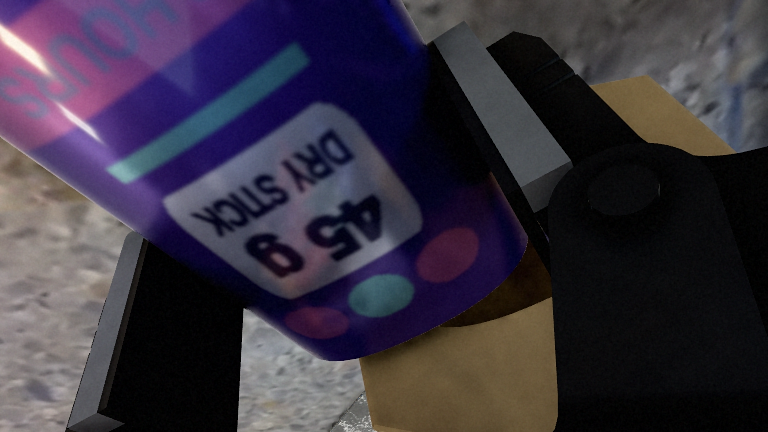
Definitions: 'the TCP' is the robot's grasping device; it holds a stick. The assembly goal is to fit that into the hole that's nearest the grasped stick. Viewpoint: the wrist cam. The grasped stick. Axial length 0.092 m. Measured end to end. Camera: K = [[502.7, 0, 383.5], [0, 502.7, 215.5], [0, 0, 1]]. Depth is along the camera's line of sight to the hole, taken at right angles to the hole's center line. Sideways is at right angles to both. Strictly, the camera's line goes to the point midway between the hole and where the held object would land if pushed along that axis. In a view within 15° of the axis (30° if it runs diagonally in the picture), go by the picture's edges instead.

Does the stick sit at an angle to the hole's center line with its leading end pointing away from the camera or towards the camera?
Towards
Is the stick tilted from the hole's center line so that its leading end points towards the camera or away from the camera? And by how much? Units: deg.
3° towards
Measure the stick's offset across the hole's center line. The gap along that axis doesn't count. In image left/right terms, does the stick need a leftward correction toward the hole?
No
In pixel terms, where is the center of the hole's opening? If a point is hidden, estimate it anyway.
(519, 237)
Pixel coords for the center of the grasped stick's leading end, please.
(405, 277)
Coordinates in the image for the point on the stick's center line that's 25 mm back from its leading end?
(338, 205)
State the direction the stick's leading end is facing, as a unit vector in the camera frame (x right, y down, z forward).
[0.49, 0.58, 0.65]
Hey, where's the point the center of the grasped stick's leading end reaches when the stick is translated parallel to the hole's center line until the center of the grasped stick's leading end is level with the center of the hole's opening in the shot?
(413, 285)
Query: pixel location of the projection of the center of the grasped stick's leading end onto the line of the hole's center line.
(513, 228)
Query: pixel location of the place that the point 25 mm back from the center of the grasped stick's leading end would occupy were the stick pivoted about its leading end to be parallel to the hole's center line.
(340, 210)
